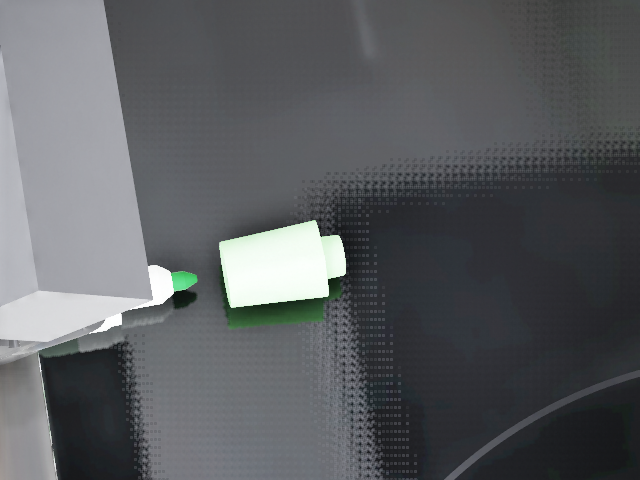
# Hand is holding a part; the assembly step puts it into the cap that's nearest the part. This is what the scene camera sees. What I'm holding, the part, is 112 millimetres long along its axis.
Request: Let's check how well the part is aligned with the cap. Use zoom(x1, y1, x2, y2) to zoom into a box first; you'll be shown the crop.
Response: zoom(120, 200, 250, 330)
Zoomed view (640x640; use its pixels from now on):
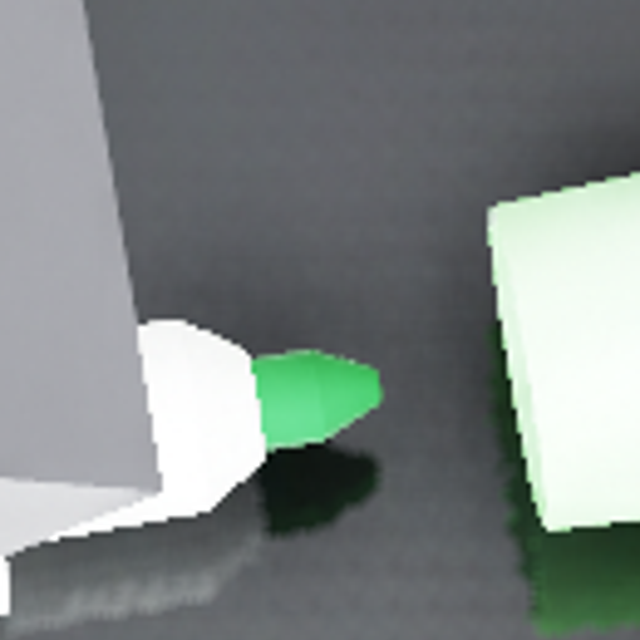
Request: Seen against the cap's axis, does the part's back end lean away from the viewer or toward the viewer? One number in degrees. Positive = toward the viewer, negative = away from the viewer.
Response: +1
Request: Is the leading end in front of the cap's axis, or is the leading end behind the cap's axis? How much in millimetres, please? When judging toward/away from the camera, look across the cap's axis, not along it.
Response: Hard to tell from this view: probably between 6.0 mm in front and 11.0 mm behind. A closer look or another angle would help.
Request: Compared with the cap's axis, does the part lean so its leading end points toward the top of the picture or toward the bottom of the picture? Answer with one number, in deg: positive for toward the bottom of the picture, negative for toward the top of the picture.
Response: +1
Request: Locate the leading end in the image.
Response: (379, 385)
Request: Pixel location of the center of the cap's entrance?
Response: (518, 368)
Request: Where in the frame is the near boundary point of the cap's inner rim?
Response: (527, 367)
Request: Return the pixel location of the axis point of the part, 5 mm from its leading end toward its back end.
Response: (276, 401)
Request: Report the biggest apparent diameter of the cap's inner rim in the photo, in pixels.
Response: 298 px
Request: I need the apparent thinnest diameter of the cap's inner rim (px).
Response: 17 px
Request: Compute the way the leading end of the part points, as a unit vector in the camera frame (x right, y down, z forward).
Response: [0.98, -0.16, 0.11]
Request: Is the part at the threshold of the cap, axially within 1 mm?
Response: no
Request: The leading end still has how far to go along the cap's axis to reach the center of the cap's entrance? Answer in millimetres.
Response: 6.6 mm
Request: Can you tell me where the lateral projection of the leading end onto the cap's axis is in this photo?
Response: (382, 391)
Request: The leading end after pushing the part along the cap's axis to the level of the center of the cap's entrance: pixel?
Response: (514, 361)
